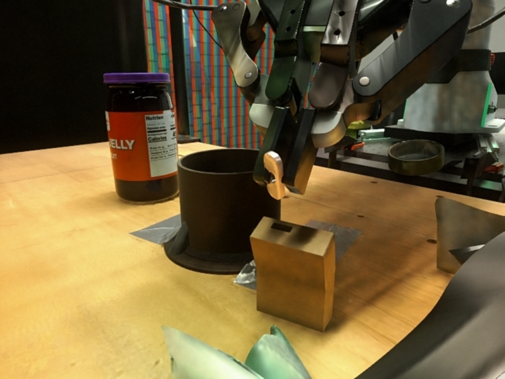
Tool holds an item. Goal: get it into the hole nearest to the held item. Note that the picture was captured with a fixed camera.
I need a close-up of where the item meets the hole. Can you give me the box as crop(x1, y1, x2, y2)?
crop(220, 130, 360, 270)
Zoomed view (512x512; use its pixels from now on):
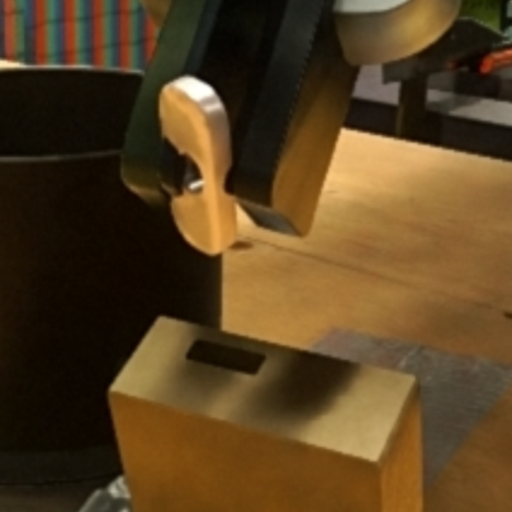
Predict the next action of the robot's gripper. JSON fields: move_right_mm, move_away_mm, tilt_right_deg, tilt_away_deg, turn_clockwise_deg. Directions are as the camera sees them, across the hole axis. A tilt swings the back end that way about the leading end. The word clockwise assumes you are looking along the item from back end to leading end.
{"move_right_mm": 0.3, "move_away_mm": 0.2, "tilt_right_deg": -2, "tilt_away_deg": 0, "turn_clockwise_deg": -25}
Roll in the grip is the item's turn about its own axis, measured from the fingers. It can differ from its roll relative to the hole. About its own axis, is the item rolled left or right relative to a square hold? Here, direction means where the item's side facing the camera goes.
Left
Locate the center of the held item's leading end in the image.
(206, 244)
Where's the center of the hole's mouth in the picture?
(225, 356)
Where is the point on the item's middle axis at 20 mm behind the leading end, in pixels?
(193, 113)
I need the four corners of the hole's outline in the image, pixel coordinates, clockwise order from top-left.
(196, 338), (267, 355), (255, 376), (183, 358)
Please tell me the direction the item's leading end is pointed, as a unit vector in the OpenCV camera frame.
[0.12, 0.80, 0.59]
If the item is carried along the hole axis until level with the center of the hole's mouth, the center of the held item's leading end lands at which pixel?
(222, 358)
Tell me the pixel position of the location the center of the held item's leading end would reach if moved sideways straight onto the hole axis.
(209, 243)
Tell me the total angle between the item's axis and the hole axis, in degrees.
2 degrees
